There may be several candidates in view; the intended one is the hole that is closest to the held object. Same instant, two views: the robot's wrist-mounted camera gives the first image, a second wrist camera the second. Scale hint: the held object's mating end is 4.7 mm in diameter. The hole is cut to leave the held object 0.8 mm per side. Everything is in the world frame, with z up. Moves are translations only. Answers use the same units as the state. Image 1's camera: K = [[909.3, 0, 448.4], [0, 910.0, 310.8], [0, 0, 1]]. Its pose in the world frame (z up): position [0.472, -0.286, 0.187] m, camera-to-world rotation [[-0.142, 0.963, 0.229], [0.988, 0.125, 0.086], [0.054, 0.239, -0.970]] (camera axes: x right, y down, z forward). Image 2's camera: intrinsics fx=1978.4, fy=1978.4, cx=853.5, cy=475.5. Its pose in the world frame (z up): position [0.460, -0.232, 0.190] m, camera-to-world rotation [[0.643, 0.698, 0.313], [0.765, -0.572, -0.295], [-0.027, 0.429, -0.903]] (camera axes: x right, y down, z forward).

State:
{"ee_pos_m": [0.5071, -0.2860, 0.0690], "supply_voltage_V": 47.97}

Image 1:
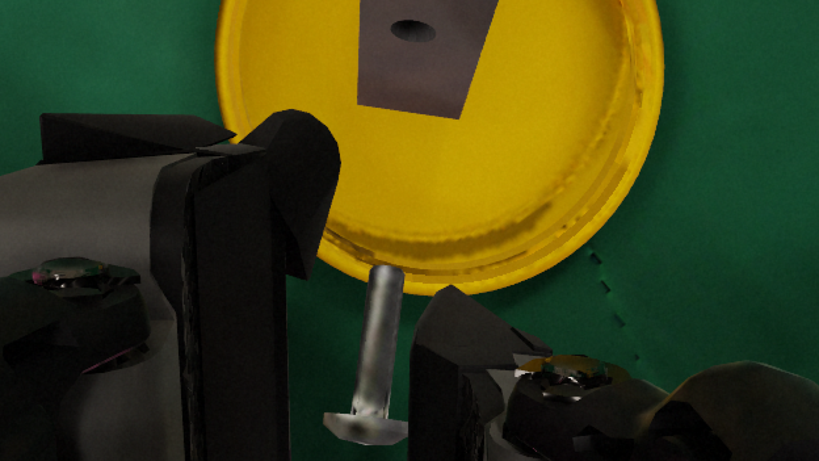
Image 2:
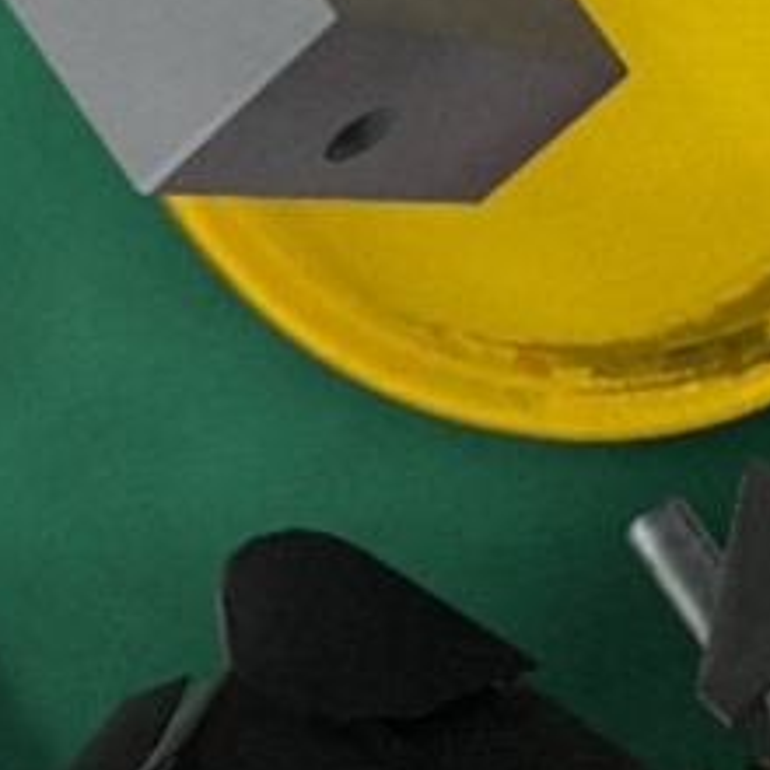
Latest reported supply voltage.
47.97 V

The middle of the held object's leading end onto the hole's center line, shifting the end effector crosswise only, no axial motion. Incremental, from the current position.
[-0.0006, -0.0005, 0.0014]

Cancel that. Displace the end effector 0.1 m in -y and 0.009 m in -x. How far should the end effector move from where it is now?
[-0.0090, -0.1000, 0.0000]
